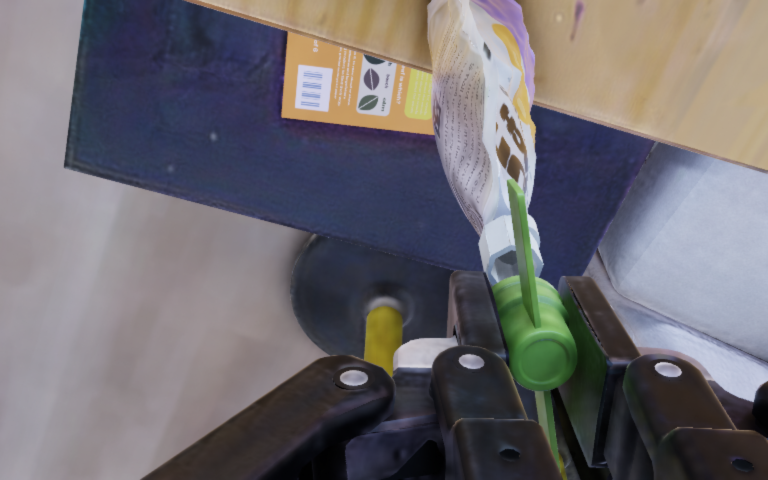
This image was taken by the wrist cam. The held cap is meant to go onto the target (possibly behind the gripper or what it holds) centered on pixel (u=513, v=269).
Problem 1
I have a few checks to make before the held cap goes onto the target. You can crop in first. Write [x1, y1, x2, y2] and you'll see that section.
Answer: [410, 180, 640, 410]
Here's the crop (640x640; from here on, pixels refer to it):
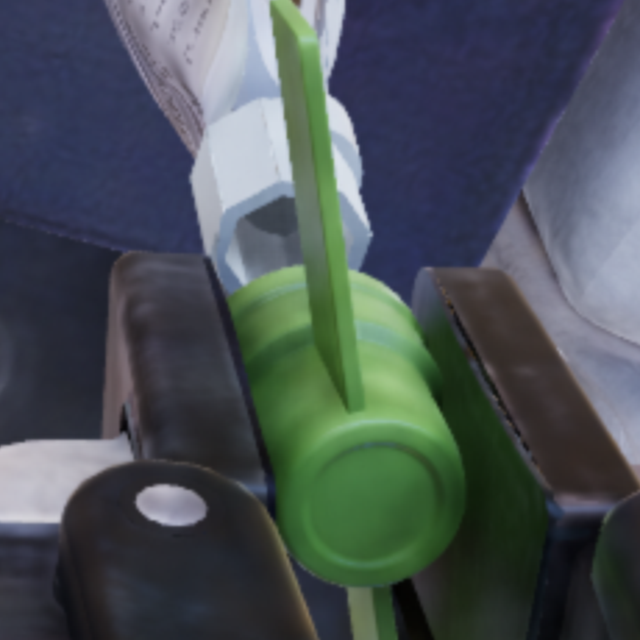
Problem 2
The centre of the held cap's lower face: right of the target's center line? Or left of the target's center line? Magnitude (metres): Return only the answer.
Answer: 0.001 m left
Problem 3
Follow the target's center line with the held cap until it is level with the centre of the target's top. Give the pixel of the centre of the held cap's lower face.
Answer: (286, 299)
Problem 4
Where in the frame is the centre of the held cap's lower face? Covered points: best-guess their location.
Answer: (303, 374)
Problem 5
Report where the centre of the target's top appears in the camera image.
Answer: (289, 249)
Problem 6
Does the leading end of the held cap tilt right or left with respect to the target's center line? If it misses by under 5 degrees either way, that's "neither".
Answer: left
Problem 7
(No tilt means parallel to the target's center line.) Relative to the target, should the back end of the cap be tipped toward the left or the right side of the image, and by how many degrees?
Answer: Toward the left side, 7.7 degrees
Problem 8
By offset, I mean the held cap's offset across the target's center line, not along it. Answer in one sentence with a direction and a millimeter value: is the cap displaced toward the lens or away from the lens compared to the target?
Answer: It is displaced 5 mm away from the lens.
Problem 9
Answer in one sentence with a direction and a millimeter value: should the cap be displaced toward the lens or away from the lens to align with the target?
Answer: It should be displaced 5 mm toward the lens.
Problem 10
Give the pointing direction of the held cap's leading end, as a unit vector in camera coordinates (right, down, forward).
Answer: [-0.09, -0.35, 0.93]
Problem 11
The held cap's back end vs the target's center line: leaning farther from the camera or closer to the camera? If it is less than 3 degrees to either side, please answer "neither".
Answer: closer
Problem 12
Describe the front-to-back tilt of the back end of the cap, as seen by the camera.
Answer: Leaning toward the camera
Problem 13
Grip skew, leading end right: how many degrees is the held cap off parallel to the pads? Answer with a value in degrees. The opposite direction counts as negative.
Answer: -4.8
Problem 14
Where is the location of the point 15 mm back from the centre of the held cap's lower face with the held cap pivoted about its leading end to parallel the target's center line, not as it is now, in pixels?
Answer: (335, 509)
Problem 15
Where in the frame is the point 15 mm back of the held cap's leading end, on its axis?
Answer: (357, 471)
